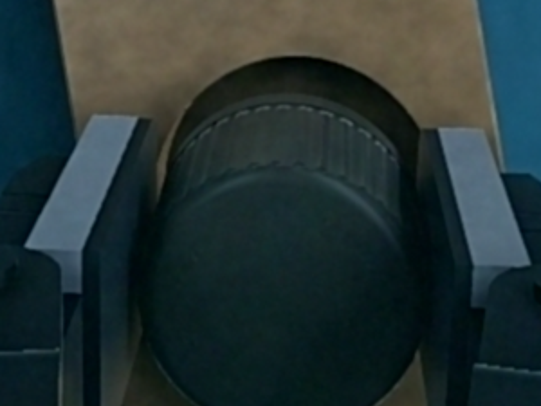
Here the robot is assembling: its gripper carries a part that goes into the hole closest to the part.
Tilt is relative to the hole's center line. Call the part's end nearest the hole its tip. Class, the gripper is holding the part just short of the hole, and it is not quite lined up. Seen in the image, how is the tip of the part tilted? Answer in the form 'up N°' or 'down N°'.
up 14°
